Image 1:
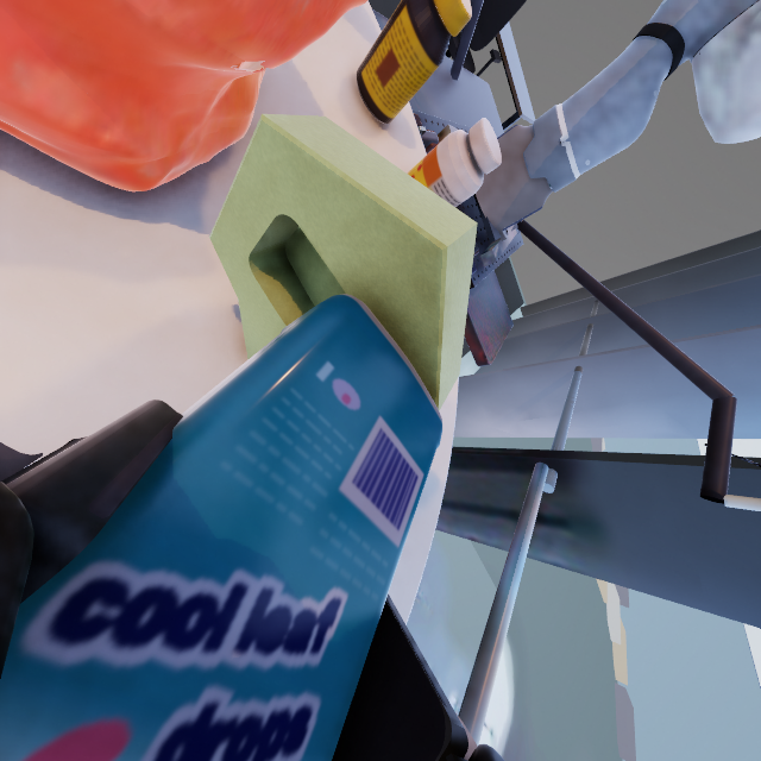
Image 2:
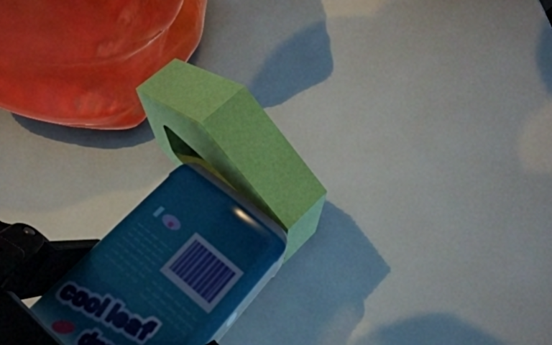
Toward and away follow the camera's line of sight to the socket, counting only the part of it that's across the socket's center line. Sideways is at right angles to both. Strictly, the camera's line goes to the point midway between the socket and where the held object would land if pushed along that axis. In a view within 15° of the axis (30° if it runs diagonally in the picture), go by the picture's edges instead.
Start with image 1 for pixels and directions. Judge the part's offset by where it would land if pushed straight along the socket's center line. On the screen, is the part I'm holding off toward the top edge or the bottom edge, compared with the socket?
bottom

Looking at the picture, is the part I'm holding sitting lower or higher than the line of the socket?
lower

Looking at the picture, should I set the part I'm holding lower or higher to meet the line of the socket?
higher

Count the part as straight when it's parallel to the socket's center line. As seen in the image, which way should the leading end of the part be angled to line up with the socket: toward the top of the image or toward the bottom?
bottom

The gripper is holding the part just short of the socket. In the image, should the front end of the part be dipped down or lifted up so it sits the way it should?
down

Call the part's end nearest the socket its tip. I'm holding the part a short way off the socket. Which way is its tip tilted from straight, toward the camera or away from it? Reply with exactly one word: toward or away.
away

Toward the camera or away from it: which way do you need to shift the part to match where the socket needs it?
Away
